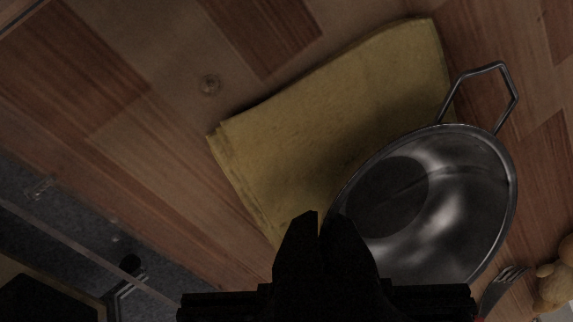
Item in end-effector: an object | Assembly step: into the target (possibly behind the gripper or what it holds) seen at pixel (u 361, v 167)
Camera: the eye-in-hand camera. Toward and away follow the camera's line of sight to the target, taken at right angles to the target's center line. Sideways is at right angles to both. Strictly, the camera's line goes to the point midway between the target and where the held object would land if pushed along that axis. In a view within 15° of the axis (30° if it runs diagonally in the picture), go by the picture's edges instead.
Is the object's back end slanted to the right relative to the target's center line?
yes

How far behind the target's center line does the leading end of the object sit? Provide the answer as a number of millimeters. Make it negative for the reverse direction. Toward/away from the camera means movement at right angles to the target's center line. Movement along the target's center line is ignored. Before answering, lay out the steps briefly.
Leading end at (387, 198), target at (361, 167)
Gap along the axis ≈ 5.3 mm
Pushed straight in, it lands at (381, 191)
Its miss has a component of 32.1 px away from the viewer
Scale that way ≈ 1.48 px/mm
Offset = 32.1 / 1.48 = 21.7 mm
Answer: 21.7

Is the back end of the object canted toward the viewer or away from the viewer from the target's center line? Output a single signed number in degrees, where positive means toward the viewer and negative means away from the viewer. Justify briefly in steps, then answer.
Leading end at (387, 198)
30 mm back along its center line: (422, 233)
If it were straight, that would be at (422, 239)
The difference has a component of 3.9 px toward the viewer
At about 1.39 px/mm, that's 3.9 / 1.39 = 2.8 mm
Its back end leans asin(2.8 / 30) = 5° that way, so its leading end points away from the viewer
Answer: 5

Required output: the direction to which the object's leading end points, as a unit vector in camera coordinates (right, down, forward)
[-0.39, -0.43, 0.82]
